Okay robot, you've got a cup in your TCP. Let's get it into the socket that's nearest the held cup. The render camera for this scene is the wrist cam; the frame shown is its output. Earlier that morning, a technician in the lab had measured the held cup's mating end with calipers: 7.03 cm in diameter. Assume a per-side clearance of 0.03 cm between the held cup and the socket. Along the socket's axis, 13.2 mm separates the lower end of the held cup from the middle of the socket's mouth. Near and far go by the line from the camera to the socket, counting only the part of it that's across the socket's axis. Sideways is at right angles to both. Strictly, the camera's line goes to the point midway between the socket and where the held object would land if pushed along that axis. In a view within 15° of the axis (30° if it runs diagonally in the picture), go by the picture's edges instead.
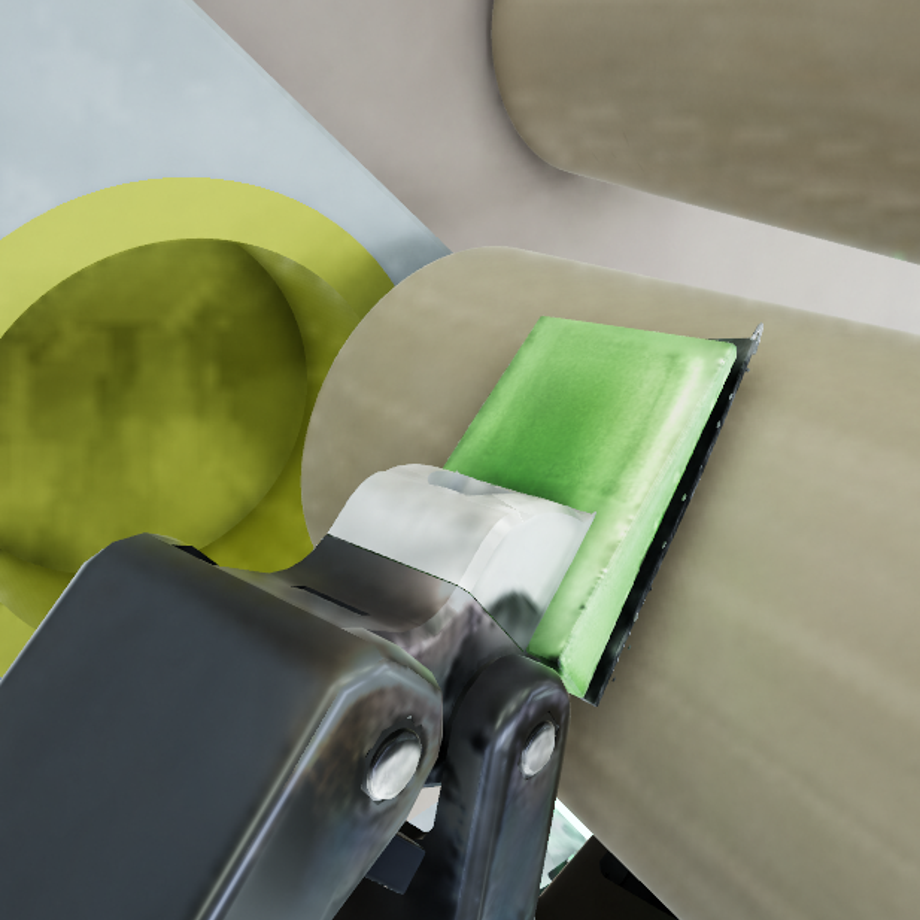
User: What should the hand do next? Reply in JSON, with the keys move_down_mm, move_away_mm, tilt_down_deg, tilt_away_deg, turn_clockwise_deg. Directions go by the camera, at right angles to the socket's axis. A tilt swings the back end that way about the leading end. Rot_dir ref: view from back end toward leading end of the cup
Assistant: {"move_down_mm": 27.8, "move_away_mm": -29.9, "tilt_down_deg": 1, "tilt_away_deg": -6, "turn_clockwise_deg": 0}
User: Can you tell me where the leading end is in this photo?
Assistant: (456, 432)
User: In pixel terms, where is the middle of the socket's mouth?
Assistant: (203, 462)
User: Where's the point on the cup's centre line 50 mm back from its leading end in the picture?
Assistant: (690, 557)
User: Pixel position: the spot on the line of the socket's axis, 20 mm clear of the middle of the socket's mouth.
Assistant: (255, 509)
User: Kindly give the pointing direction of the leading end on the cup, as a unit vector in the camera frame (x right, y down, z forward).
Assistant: [-0.67, -0.37, 0.64]
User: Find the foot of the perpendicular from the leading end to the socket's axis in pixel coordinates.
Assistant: (236, 492)
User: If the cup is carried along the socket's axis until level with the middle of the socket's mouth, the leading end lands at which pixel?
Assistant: (414, 410)
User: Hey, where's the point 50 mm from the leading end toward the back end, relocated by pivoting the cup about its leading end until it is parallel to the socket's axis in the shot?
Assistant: (672, 549)
